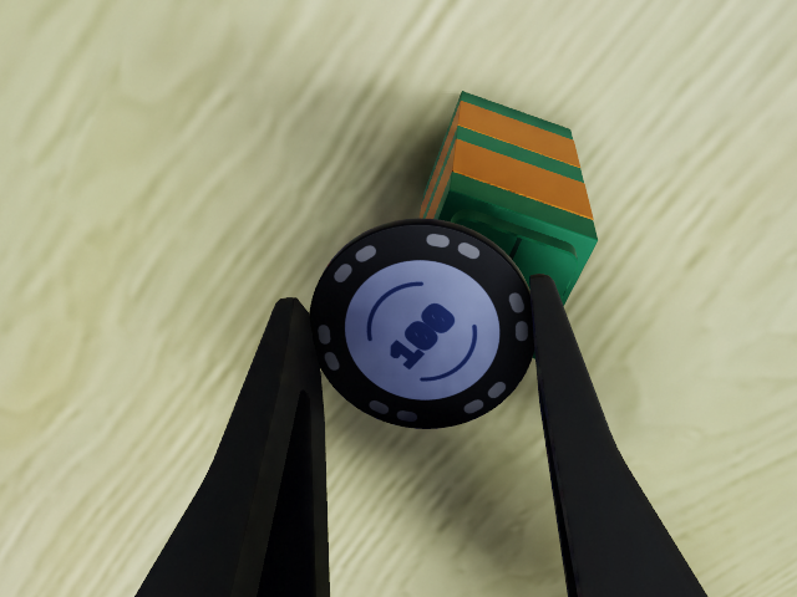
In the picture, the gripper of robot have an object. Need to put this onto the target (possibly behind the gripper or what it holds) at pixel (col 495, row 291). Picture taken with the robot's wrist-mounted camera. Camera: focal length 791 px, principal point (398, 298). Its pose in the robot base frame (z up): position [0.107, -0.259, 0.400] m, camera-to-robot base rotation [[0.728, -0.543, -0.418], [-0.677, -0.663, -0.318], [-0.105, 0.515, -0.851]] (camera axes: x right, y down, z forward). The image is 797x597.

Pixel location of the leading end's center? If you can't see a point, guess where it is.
(422, 324)
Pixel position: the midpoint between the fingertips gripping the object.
(415, 296)
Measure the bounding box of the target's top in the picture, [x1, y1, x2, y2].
[412, 214, 584, 361]
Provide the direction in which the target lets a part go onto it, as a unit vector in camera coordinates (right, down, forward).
[0.10, -0.51, 0.85]
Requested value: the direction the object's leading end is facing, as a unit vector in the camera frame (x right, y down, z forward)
[0.09, -0.40, 0.91]
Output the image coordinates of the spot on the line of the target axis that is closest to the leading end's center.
(495, 352)
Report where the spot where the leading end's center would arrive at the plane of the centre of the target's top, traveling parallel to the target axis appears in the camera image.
(431, 266)
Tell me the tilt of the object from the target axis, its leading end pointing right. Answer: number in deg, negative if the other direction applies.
0
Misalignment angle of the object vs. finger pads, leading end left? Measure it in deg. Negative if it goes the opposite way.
0
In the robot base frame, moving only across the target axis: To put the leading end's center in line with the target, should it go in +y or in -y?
-y
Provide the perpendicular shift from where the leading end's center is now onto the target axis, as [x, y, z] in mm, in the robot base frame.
[6.3, -12.7, 0.0]
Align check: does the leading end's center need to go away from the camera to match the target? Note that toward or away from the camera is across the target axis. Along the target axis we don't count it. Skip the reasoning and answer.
yes
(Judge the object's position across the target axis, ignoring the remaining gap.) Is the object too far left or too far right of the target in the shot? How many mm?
Left, 13.3 mm
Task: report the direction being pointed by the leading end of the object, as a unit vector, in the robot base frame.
[-0.10, -0.09, -0.99]
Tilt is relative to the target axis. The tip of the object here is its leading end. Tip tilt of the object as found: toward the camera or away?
As found, the tip is tilted 8° away from the camera.
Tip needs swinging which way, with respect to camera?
Toward the camera.
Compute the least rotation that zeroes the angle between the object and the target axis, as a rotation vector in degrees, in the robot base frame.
[5, -6, 0]
